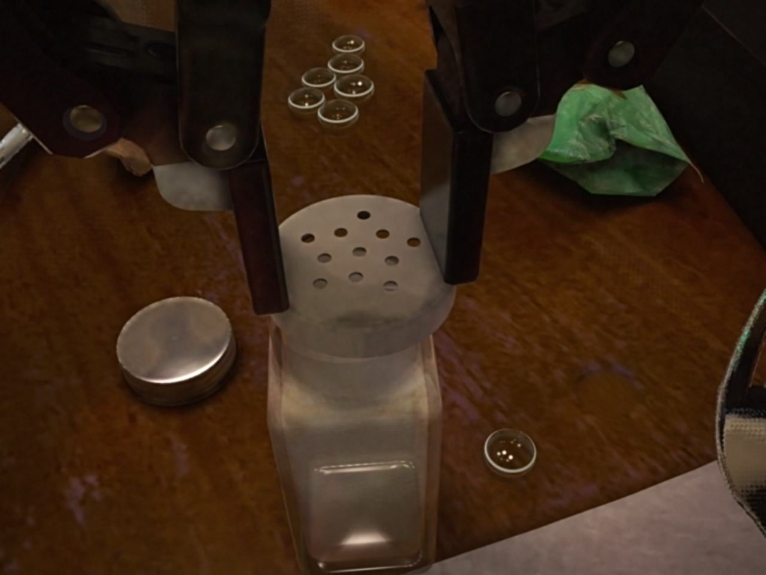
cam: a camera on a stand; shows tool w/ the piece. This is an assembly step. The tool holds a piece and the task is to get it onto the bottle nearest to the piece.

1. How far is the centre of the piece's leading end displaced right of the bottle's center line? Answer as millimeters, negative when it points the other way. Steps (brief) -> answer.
Bottom at (360, 285), bottle at (347, 299)
Gap along the axis ≈ 11.4 mm
Pushed straight on, it lands at (362, 321)
Its miss has a component of 13.9 px right
Scale that way ≈ 4.43 px/mm
Offset = 13.9 / 4.43 = 3.1 mm
=> 3.1
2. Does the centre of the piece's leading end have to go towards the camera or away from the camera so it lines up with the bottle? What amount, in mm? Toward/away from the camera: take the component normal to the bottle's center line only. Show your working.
Bottom at (360, 285), bottle at (347, 299)
Gap along the axis ≈ 11.4 mm
Pushed straight on, it lands at (362, 321)
Its miss has a component of 23.3 px towards the camera
Scale that way ≈ 3.26 px/mm
Offset = 23.3 / 3.26 = 7.1 mm
=> 7.1 mm away
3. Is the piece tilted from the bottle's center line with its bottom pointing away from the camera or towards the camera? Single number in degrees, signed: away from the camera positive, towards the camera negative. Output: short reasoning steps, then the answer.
If it were straight, the piece would be seen about 44° from end-on
It's seen about 45° from end-on
Its rear end leans 45 - 44 = 1° away from the camera, so its bottom points towards the camera
=> -1
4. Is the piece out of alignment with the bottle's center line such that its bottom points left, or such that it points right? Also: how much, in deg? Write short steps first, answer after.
Bottom at (360, 285)
10 mm back along its center line: (359, 250)
If it were straight, that would be at (358, 251)
The difference has a component of 0.5 px right
At about 4.91 px/mm, that's 0.5 / 4.91 = 0.1 mm
Its rear end leans asin(0.1 / 10) = 1° that way, so its bottom points left
=> 1 degree left
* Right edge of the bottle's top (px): (429, 293)
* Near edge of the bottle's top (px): (351, 363)
